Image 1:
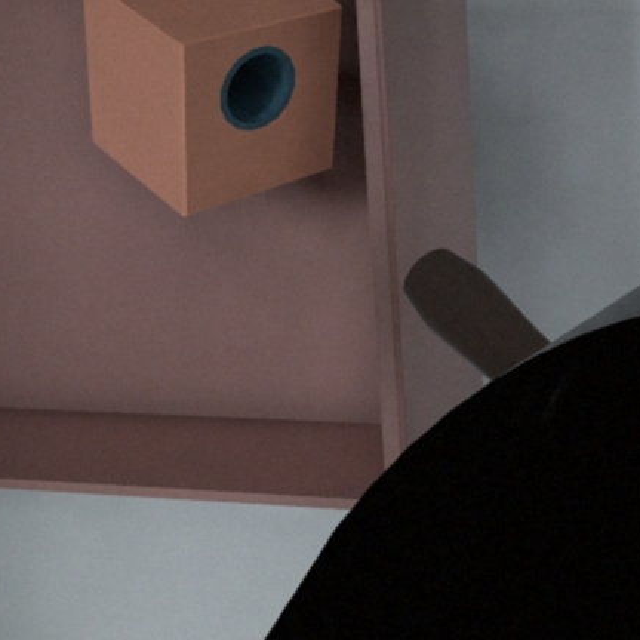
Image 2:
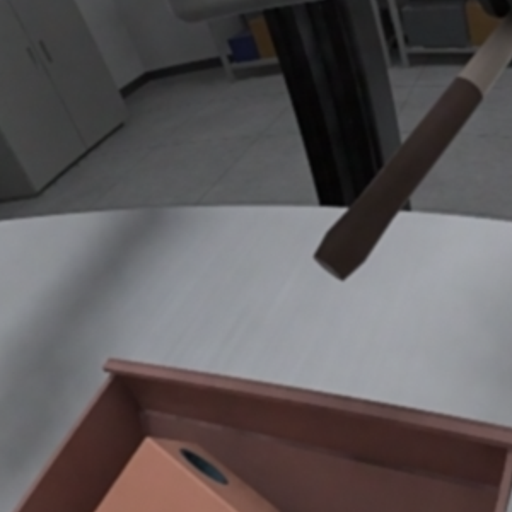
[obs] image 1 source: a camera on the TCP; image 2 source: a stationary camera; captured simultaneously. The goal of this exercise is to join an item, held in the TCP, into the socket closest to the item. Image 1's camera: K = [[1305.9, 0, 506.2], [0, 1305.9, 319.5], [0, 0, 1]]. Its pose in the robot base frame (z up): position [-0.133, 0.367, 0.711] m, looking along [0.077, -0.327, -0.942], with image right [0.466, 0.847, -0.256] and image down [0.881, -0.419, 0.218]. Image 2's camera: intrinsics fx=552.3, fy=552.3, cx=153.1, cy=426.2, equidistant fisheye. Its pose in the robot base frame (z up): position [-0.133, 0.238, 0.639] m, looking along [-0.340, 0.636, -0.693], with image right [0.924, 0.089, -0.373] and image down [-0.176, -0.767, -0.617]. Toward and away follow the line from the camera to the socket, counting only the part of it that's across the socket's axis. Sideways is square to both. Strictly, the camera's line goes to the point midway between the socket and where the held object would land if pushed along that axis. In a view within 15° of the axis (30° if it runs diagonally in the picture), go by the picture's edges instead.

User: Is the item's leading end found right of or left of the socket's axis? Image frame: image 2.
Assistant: left

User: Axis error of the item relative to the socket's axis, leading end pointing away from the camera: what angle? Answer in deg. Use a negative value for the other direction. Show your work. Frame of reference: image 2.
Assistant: Leading end at (328,268)
50 mm back along its center line: (479,75)
If it were straight, that would be at (457,71)
The difference has a component of 10.3 px toward the camera
At about 2.86 px/mm, that's 10.3 / 2.86 = 3.6 mm
Its tail end leans asin(3.6 / 50) = 4° that way, so its leading end points away from the camera
So: 4

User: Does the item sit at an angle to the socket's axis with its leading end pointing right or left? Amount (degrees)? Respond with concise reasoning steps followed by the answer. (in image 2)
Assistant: Leading end at (328,268)
50 mm back along its center line: (479,75)
If it were straight, that would be at (457,71)
The difference has a component of 20.5 px right
At about 5.35 px/mm, that's 20.5 / 5.35 = 3.8 mm
Its tail end leans asin(3.8 / 50) = 4° that way, so its leading end points left
So: left, 4 deg

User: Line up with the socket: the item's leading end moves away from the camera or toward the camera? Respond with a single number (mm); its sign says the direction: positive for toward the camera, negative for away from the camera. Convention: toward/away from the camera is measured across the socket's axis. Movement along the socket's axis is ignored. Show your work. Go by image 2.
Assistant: Image 2: leading end at (328,268), socket at (204,466)
Image 1: leading end at (429,274), socket at (258,89)
Let g be the gap along the axis, d the offset away from image 2's camera, and s the offset to the right in image 2
s ≈ -2.0 mm
In image 2 it looks 39.6 mm out along the axis: 0.98 g + 0.21 d = 39.6
In image 1 it looks 5.7 mm across the axis (down is positive): -0.86 d + 0.51 s = 5.7
Solving: g = 42.1 mm, d = -7.8 mm
So: -7.8
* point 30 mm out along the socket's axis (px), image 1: (413,197)
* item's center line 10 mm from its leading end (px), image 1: (489,331)
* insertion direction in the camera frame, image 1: [-0.69, -0.50, 0.53]
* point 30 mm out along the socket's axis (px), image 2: (296,335)
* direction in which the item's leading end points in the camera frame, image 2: [-0.60, 0.75, 0.28]
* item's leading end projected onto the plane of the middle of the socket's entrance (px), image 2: (189,467)
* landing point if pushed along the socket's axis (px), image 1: (203,107)

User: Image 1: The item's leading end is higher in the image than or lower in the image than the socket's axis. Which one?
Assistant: lower

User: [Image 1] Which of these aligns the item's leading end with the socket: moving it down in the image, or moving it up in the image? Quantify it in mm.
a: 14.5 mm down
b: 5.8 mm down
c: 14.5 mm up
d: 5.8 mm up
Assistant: d
